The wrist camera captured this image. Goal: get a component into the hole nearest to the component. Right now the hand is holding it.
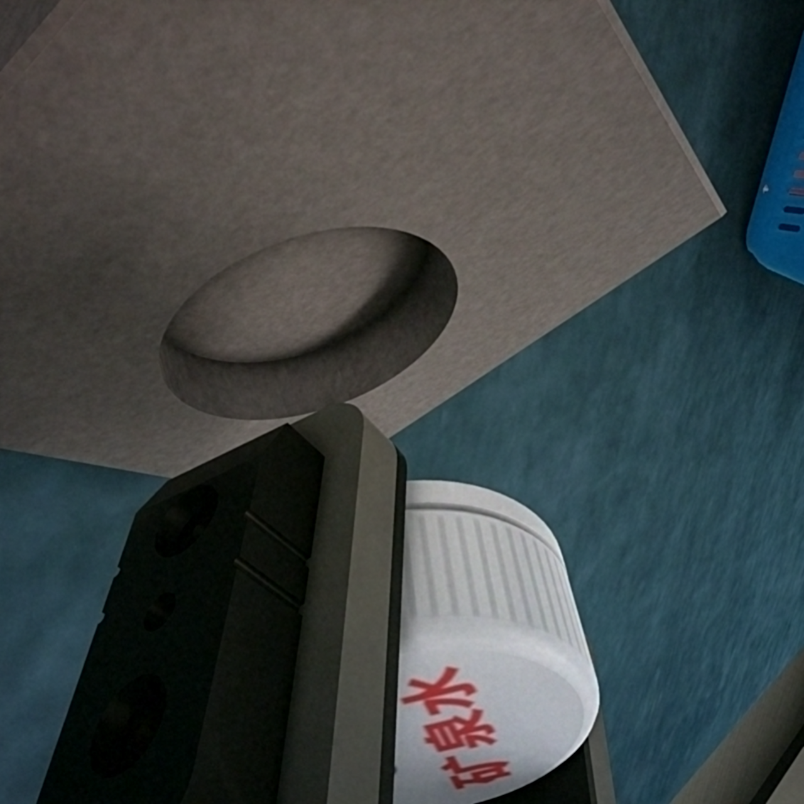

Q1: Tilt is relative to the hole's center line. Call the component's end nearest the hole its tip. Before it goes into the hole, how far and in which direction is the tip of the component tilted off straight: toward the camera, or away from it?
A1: 23° away from the camera
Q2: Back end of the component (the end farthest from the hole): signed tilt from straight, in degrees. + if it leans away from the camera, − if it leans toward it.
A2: -23°
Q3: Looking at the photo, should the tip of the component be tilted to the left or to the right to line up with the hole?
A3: To the left.
